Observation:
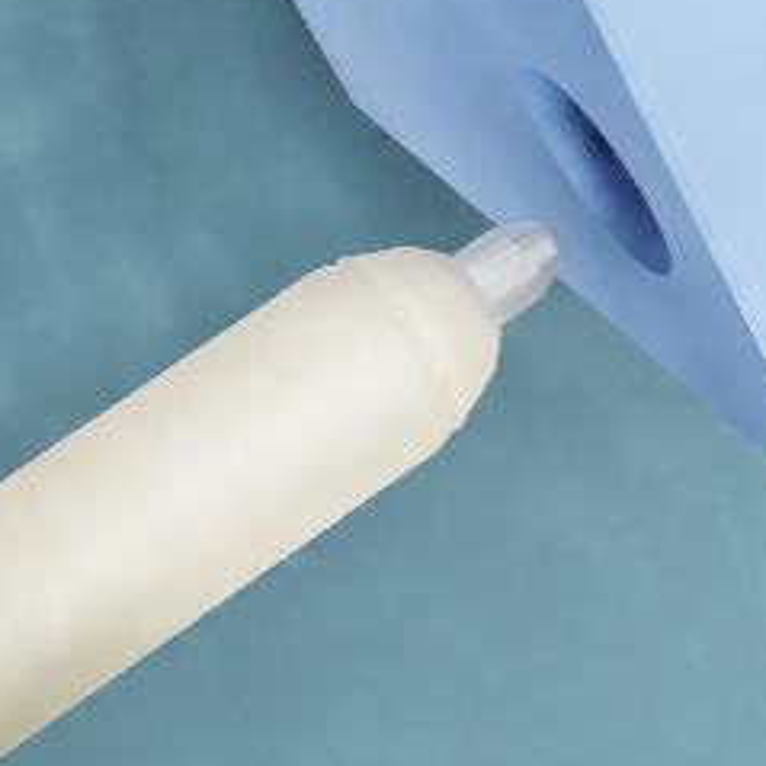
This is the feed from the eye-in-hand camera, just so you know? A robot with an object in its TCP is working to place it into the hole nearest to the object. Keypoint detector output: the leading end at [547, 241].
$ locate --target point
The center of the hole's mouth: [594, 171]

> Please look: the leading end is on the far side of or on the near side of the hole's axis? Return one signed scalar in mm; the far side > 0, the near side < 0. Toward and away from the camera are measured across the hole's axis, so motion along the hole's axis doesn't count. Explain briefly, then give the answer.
Leading end at [547, 241], hole at [594, 171]
Gap along the axis ≈ 4.7 mm
Pushed straight in, it lands at [613, 197]
Its miss has a component of 0.7 px to the near side
Scale that way ≈ 3.53 px/mm
Offset = 0.7 / 3.53 = 0.2 mm
Answer: -0.2
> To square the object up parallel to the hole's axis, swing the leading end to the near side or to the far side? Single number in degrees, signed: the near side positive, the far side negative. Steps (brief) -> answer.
If it were straight, the object would be seen about 80° from end-on
It's seen about 69° from end-on
Its rear end leans 80 - 69 = 11° to the near side, so its leading end points to the far side
Answer: 11
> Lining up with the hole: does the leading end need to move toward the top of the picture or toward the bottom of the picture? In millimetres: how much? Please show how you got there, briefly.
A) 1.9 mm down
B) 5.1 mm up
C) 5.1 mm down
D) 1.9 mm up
Leading end at [547, 241], hole at [594, 171]
Gap along the axis ≈ 4.7 mm
Pushed straight in, it lands at [613, 197]
Its miss has a component of 32.2 px toward the bottom of the picture
Scale that way ≈ 16.69 px/mm
Offset = 32.2 / 16.69 = 1.9 mm
Answer: D
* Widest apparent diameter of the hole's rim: 254 px
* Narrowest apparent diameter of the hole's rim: 54 px
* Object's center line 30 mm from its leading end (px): [140, 521]
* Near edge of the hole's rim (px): [617, 154]
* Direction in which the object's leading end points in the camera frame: [0.82, -0.54, 0.19]
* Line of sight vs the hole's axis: 78°
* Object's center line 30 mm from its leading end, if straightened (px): [133, 520]
